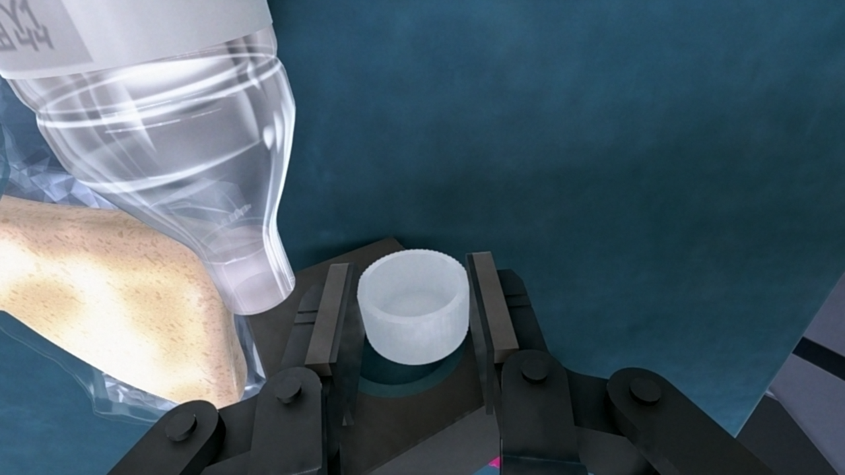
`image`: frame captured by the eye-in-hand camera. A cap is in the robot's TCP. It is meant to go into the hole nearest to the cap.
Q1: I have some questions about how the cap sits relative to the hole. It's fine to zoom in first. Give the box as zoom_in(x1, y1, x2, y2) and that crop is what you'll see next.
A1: zoom_in(270, 205, 540, 475)
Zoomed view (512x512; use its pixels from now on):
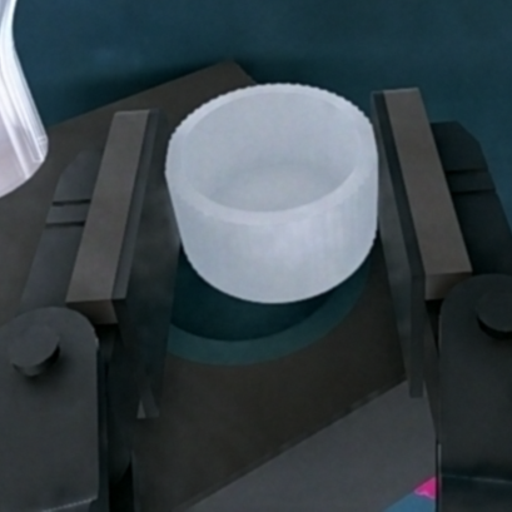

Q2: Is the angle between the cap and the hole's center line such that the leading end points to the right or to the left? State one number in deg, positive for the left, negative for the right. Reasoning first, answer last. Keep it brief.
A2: Leading end at (279, 230)
10 mm back along its center line: (274, 184)
If it were straight, that would be at (274, 183)
The difference has a component of 0.5 px to the right
At about 6.58 px/mm, that's 0.5 / 6.58 = 0.1 mm
Its back end leans asin(0.1 / 10) = 1° that way, so its leading end points to the left
=> 1

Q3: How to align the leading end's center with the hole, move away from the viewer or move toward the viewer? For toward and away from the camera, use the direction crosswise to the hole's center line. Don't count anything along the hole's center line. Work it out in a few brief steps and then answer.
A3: Leading end at (279, 230), hole at (243, 255)
Gap along the axis ≈ 7.1 mm
Pushed straight in, it lands at (283, 260)
Its miss has a component of 11.7 px toward the viewer
Scale that way ≈ 4.59 px/mm
Offset = 11.7 / 4.59 = 2.5 mm
=> Away
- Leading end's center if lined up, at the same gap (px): (238, 224)
